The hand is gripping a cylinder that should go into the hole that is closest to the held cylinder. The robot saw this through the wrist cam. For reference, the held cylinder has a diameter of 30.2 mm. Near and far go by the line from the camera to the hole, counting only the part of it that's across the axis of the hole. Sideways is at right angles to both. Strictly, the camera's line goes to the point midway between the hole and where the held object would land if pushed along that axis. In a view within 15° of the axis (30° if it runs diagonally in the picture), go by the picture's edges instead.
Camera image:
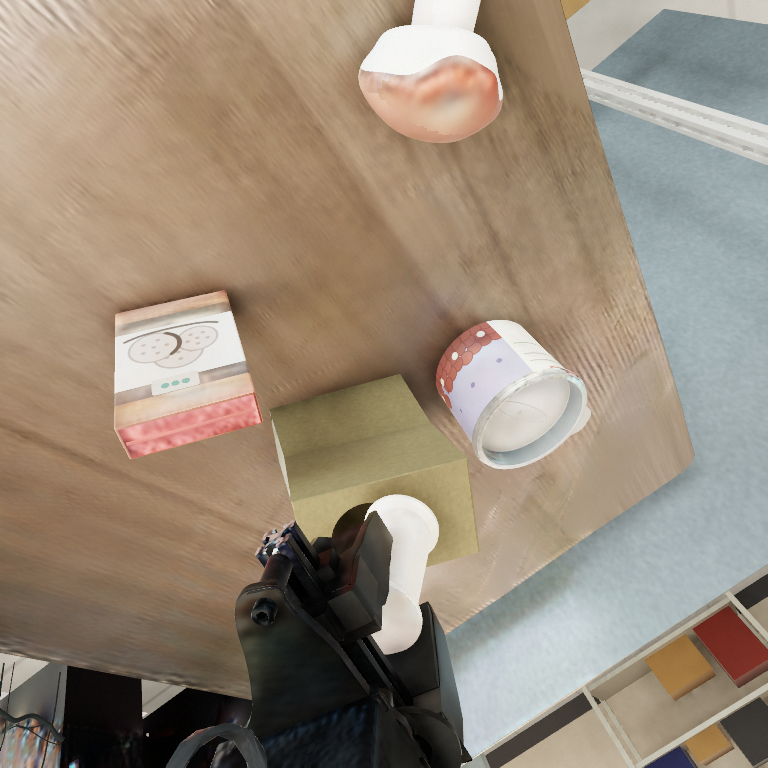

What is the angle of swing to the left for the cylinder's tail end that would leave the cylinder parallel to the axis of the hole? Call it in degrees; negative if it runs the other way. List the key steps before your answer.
Leading end at (401, 526)
20 mm back along its center line: (392, 558)
If it were straight, that would be at (415, 552)
The difference has a component of 24.0 px to the left
At about 2.72 px/mm, that's 24.0 / 2.72 = 8.8 mm
Its tail end leans asin(8.8 / 20) = 26° that way, so its leading end points to the right
Final answer: -26

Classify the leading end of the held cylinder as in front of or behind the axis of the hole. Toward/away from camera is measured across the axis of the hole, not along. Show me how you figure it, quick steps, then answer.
Leading end at (401, 526), hole at (367, 536)
Gap along the axis ≈ 11.6 mm
Pushed straight in, it lands at (394, 513)
Its miss has a component of 8.2 px toward the viewer
Scale that way ≈ 2.09 px/mm
Offset = 8.2 / 2.09 = 3.9 mm
Final answer: in front

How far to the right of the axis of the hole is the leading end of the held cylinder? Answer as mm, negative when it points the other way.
14.3
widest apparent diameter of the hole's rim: 74 px
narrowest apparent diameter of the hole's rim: 64 px
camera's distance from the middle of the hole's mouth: 24.1 cm
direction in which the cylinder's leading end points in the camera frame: [0.20, -0.36, 0.91]
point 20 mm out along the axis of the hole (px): (378, 561)
